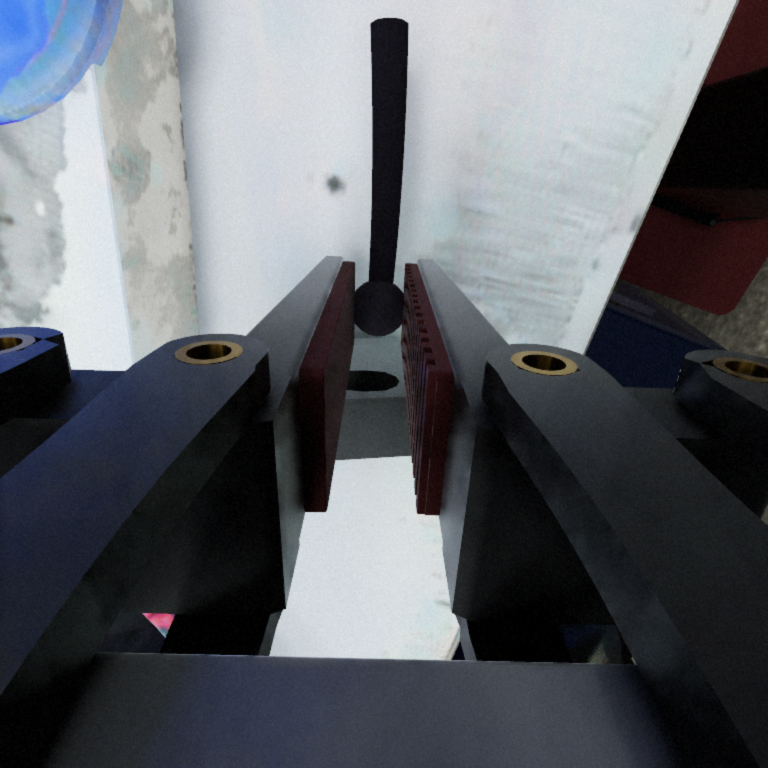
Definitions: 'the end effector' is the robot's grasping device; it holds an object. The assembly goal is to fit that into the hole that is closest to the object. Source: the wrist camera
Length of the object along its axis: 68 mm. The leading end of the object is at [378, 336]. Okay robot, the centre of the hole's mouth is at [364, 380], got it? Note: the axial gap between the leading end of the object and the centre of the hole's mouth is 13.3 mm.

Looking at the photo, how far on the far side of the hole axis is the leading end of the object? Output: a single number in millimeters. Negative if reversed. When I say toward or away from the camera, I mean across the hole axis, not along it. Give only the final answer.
-2.1
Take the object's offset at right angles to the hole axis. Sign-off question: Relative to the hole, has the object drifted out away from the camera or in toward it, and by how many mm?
In toward the camera, 2.1 mm
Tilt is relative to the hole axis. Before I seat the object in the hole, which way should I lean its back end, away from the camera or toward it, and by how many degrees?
Toward the camera, by 2.0 degrees.
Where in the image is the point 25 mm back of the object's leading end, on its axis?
[380, 235]
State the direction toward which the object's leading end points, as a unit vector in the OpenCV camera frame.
[-0.03, 0.93, 0.35]
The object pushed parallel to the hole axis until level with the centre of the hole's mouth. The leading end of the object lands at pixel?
[377, 383]
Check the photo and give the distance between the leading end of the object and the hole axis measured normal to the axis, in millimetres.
4.1
